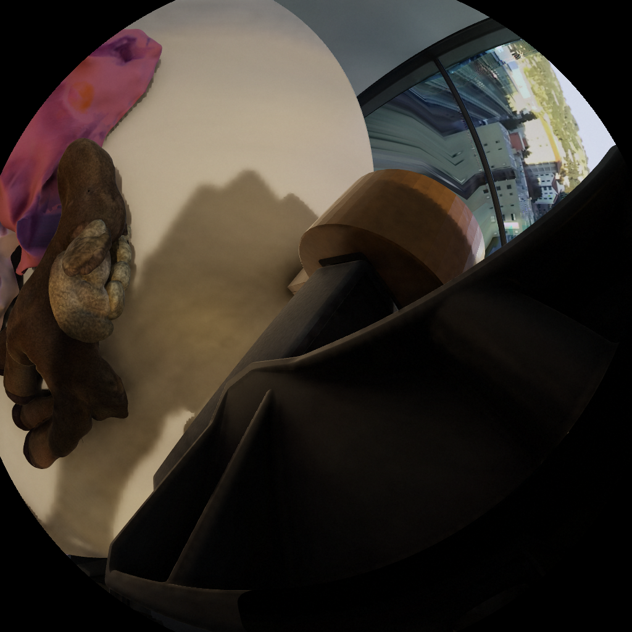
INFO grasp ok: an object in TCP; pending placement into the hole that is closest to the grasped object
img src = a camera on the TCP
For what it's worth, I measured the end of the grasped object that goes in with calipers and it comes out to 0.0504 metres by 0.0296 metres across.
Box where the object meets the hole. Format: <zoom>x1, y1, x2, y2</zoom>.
<zoom>270, 180, 470, 380</zoom>
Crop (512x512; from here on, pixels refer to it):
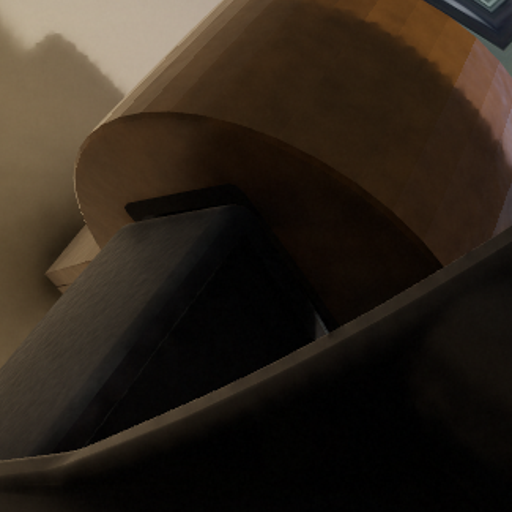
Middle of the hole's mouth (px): (260, 303)
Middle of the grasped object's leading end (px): (257, 307)
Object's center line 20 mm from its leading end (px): (199, 393)
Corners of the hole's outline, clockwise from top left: (137, 217), (240, 201), (374, 390), (271, 371)
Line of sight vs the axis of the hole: 64 deg
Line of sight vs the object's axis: 59 deg
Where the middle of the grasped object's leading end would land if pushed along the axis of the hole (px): (275, 280)
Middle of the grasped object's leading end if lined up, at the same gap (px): (243, 329)

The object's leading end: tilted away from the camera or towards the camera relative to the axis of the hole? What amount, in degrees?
Away, 5 deg

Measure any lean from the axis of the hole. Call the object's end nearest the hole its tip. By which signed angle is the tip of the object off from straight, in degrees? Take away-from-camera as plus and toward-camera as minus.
+5°

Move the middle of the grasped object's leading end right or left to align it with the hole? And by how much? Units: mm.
0.0 mm

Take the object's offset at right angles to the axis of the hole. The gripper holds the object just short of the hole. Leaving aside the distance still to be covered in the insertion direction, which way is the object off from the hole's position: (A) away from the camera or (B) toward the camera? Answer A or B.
B

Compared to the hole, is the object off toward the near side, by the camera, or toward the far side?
Toward the near side, 12.1 mm.
